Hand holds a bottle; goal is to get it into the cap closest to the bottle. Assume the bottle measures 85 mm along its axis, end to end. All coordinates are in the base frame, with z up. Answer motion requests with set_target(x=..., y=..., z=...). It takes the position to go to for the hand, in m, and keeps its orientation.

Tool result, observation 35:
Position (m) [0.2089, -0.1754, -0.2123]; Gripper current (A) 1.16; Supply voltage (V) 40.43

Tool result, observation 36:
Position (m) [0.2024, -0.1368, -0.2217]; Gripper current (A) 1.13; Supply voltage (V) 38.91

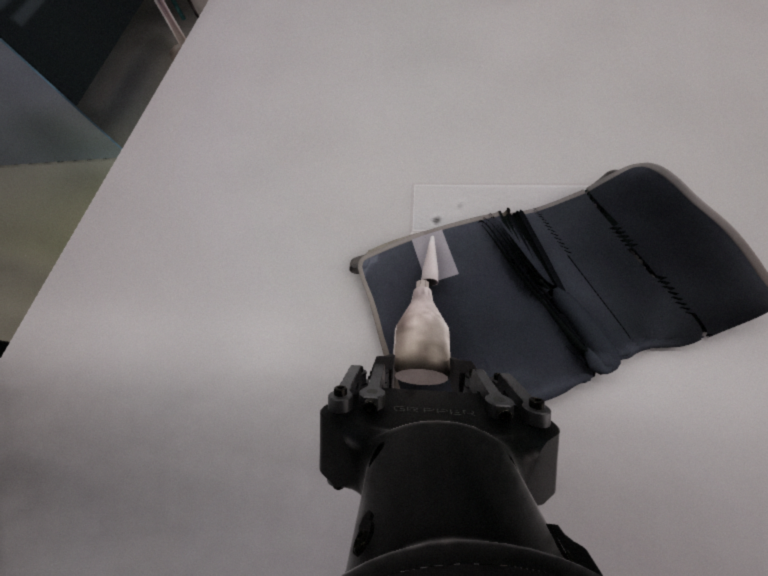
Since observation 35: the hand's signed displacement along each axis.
[-0.0065, 0.0386, -0.0094]
